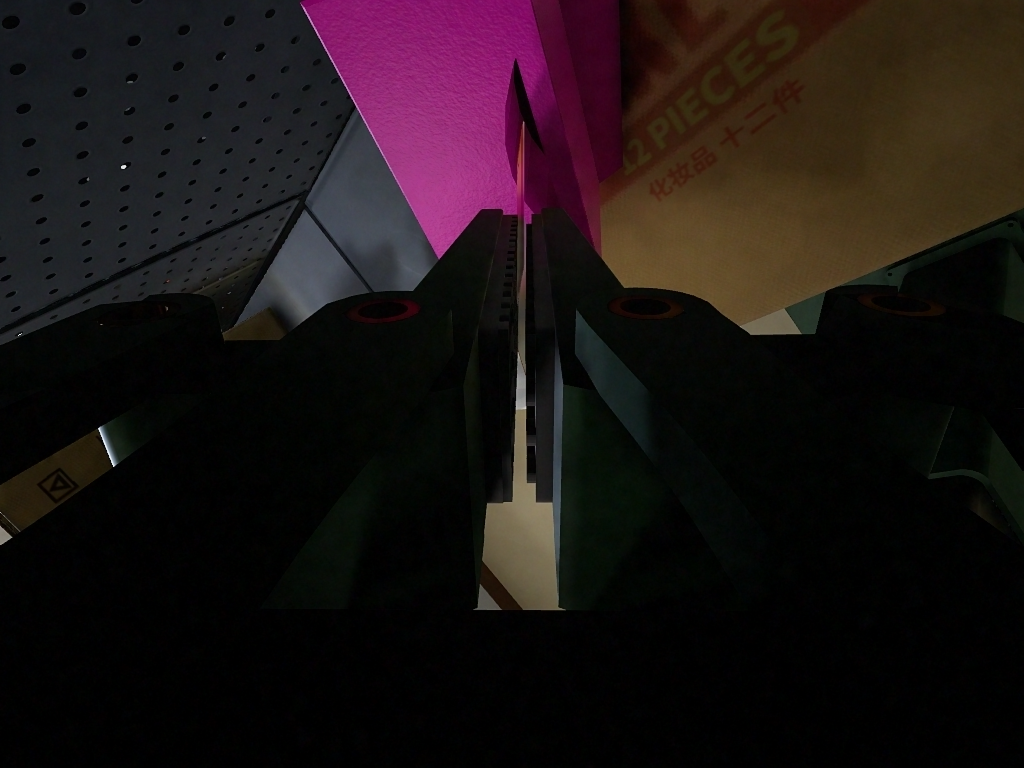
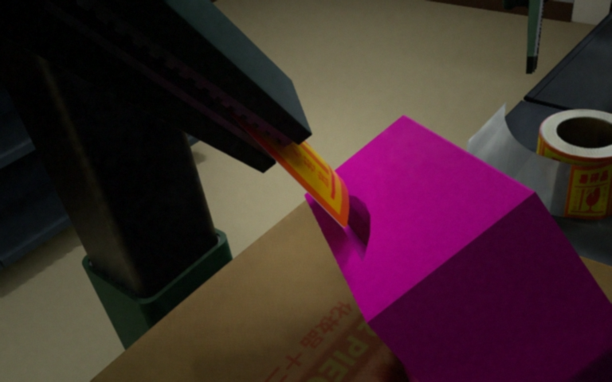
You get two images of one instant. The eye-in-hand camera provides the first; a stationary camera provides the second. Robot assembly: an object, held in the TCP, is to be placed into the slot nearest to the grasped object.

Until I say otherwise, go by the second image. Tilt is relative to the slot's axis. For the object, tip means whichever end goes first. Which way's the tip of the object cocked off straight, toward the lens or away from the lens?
Away

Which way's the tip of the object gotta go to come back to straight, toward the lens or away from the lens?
Toward

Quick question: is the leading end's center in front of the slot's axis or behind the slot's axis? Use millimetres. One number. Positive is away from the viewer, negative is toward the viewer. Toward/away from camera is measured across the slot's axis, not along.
10

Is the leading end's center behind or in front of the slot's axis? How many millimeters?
Behind, 10 mm

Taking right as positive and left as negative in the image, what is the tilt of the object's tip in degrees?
4°

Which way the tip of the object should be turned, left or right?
It should be turned to the left.

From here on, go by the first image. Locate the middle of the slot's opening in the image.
(530,171)

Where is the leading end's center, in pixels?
(538,218)

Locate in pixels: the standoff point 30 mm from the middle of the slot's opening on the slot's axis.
(523,252)

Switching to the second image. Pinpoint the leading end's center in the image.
(334,188)

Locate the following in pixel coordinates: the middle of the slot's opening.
(352,213)

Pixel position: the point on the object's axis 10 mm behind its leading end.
(312,166)

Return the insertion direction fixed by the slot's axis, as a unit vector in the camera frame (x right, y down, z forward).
[0.61, 0.72, 0.33]

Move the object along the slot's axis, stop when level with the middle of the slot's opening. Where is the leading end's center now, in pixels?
(345,202)

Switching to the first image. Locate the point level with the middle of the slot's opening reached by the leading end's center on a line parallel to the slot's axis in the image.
(539,203)

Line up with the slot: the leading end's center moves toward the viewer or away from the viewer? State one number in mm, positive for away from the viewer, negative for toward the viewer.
-9

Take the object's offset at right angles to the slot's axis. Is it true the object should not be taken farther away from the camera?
Yes

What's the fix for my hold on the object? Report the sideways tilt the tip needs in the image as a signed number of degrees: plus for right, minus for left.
3°

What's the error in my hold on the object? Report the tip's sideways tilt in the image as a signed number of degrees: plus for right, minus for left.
-3°

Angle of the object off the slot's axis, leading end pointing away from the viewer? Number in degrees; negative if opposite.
4

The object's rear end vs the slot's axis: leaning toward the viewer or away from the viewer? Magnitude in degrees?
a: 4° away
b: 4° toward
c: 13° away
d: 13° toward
b
